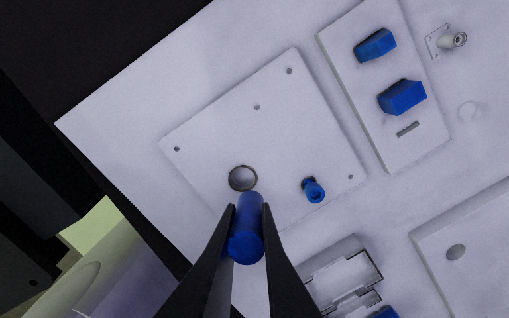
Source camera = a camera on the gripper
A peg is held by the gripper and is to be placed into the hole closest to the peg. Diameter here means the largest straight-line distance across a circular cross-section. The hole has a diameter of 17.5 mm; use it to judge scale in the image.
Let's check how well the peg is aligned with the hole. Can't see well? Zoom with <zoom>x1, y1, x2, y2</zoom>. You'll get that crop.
<zoom>150, 150, 300, 300</zoom>
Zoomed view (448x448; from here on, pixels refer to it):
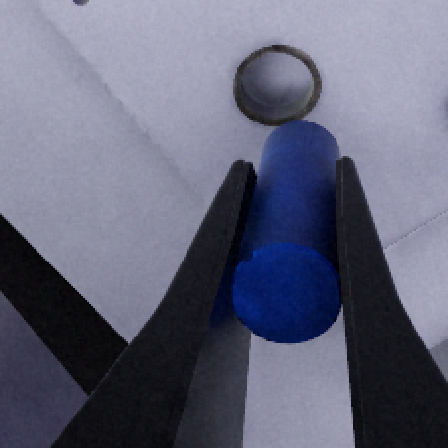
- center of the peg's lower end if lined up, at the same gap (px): (282, 153)
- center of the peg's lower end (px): (301, 157)
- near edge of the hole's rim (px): (273, 53)
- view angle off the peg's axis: 23 deg
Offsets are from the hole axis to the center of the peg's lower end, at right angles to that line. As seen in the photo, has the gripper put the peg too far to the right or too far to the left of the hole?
It has put it too far to the right.
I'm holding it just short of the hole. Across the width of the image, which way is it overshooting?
To the right.
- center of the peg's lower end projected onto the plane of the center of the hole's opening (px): (292, 90)
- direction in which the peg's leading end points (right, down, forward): [0.03, -0.23, 0.97]
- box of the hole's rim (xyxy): [240, 53, 313, 120]
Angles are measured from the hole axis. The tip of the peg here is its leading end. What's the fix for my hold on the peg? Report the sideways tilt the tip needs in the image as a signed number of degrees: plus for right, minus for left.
-6°
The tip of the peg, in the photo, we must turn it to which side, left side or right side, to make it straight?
left
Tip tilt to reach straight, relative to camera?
6° toward the camera.
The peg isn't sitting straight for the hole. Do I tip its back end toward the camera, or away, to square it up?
Away
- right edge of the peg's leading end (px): (341, 154)
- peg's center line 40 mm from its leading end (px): (289, 263)
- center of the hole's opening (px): (277, 87)
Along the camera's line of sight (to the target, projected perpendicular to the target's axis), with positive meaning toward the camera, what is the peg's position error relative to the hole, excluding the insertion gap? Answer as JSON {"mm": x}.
{"mm": -1.3}
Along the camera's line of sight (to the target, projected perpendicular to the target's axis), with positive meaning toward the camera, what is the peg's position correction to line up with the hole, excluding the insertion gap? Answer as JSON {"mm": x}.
{"mm": 1.3}
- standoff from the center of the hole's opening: 33.2 mm
